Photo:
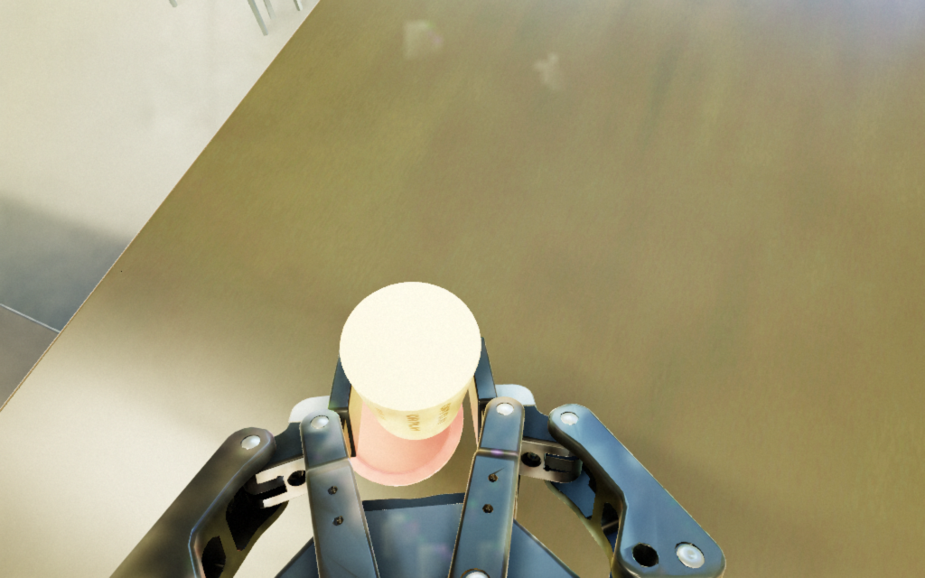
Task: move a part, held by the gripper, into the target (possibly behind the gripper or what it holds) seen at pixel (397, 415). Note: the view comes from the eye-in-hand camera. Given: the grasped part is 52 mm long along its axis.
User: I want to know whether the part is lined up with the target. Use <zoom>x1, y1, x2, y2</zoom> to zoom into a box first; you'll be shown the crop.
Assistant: <zoom>320, 320, 560, 560</zoom>
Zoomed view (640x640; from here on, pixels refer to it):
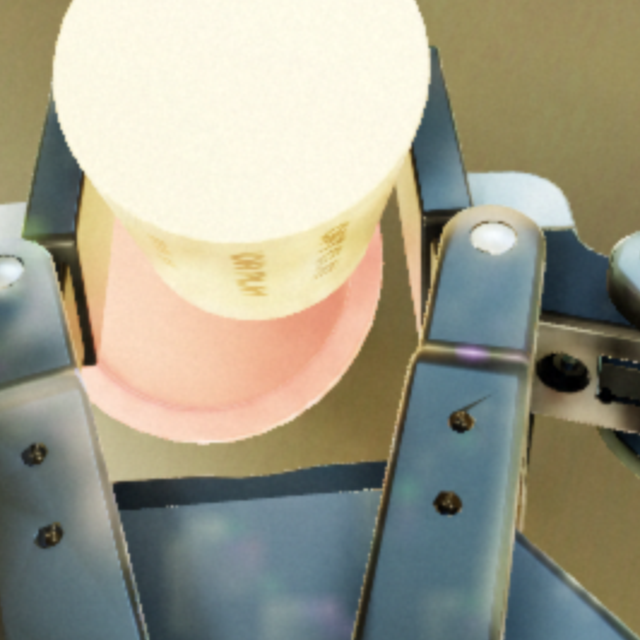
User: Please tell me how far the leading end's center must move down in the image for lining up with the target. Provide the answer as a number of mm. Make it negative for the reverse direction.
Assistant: 7.9
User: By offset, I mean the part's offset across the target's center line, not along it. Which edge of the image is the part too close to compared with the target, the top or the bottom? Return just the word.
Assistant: top
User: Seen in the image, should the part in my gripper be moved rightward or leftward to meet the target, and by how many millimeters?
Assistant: Leftward, 7.9 mm
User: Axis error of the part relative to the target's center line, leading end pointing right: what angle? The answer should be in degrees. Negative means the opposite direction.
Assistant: -4.0
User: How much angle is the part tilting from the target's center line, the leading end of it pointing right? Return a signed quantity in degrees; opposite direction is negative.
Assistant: -4.0
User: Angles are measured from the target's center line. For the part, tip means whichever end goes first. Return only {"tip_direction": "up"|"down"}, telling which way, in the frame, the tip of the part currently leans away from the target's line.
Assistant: {"tip_direction": "down"}
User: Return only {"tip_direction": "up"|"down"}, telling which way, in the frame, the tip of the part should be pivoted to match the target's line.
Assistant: {"tip_direction": "up"}
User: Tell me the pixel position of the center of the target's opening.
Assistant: (207, 255)
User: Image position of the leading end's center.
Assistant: (257, 199)
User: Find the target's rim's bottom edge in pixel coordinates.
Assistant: (200, 411)
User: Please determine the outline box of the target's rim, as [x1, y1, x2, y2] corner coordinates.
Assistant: [60, 113, 353, 409]
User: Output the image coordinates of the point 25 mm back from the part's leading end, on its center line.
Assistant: (251, 140)
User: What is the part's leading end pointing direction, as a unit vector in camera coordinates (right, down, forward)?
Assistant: [-0.04, 0.51, 0.86]
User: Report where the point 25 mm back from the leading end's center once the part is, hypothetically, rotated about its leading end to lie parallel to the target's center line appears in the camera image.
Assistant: (237, 161)
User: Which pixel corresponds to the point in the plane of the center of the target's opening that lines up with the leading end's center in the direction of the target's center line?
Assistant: (260, 204)
